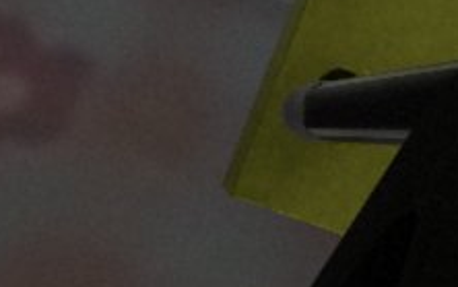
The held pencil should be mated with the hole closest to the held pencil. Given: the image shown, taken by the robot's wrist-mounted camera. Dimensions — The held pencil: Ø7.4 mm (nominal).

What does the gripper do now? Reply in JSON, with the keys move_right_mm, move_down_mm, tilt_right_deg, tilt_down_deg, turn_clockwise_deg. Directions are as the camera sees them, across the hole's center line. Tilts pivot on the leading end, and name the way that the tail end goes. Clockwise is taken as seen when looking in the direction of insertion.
{"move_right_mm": 8.5, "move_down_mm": -0.2, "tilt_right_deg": -3, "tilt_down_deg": 3, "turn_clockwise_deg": 0}
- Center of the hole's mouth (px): x=348, y=107
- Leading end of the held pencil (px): x=303, y=112
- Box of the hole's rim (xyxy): [307, 66, 388, 148]
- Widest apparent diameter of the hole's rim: 83 px
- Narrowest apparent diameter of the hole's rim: 80 px
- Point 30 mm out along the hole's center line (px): x=397, y=115
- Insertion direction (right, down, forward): [-0.28, 0.06, 0.96]
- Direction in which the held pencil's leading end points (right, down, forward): [-0.33, 0.10, 0.94]
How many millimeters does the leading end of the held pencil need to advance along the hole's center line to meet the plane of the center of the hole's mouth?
Hard to tell when looking along the axis: probably 0 to 14 mm. A side view would help.
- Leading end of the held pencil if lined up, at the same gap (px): x=365, y=110
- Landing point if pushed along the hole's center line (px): x=290, y=109
